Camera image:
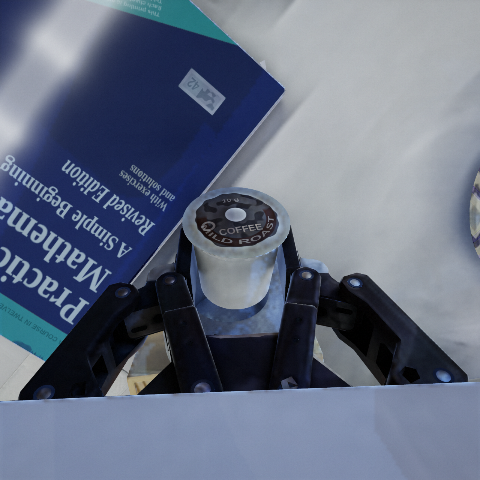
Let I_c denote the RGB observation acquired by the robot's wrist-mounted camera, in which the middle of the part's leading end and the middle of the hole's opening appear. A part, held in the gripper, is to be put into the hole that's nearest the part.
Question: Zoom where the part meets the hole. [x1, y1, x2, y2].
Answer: [130, 170, 340, 380]
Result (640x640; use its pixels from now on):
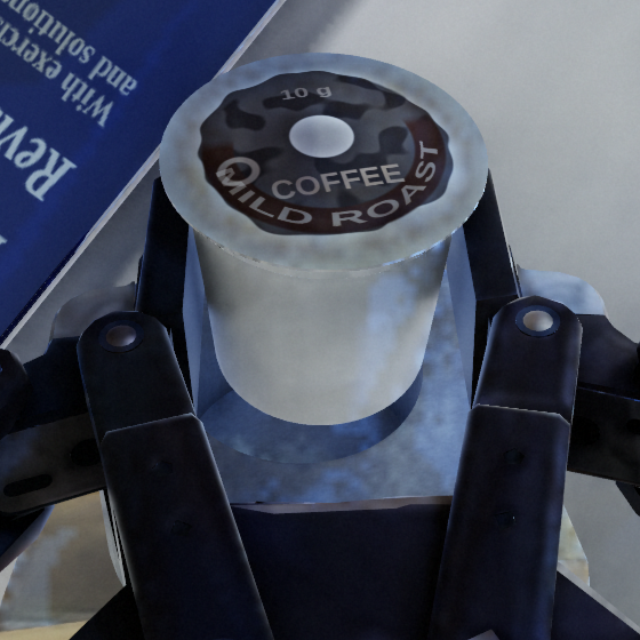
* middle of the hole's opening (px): (300, 364)
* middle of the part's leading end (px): (319, 343)
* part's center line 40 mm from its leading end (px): (323, 176)
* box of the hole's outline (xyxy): [176, 280, 422, 462]
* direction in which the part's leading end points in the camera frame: [-0.02, 0.72, 0.69]
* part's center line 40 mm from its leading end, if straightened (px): (323, 167)
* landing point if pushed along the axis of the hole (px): (318, 396)
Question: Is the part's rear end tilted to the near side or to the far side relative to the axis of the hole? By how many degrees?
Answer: near side, 3.3 degrees
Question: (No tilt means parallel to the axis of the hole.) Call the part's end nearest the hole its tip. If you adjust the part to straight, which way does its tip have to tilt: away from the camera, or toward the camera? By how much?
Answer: Toward the camera, 3.3 degrees
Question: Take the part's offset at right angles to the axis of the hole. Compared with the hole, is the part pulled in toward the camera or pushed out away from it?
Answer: Pulled in
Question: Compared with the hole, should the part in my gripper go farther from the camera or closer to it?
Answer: It should go farther from the camera.
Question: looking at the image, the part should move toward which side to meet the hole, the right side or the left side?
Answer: the left side
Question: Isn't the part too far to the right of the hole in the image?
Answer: Yes
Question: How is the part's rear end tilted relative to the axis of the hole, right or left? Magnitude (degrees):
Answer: right, 0.1 degrees
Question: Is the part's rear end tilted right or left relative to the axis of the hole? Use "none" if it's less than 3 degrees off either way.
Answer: none
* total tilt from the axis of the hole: 3.3 degrees
